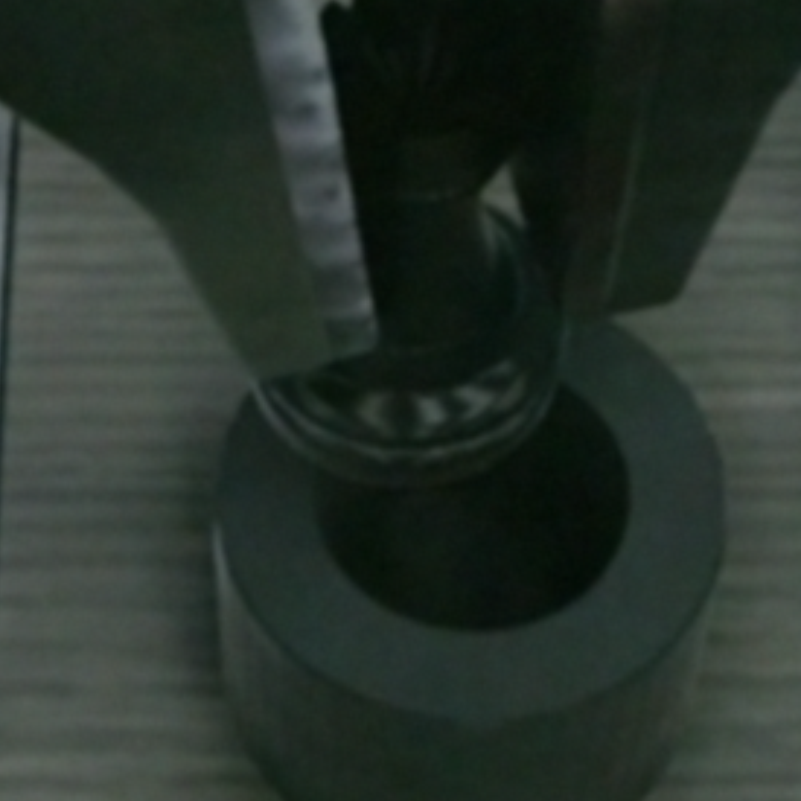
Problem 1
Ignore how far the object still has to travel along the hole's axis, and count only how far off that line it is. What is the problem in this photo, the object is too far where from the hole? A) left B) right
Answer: A
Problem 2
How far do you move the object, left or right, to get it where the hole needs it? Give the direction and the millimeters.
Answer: 4 mm right
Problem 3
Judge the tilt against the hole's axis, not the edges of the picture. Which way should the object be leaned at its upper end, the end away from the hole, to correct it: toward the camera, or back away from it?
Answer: Toward the camera
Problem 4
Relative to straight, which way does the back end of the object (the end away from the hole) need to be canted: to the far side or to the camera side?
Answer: Camera side
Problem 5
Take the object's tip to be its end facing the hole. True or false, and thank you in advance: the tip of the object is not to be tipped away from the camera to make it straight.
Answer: False
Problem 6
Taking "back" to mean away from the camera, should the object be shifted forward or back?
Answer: back
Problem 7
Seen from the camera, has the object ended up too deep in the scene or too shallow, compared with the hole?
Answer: Too shallow
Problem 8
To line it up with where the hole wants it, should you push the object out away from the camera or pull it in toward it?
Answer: Push out
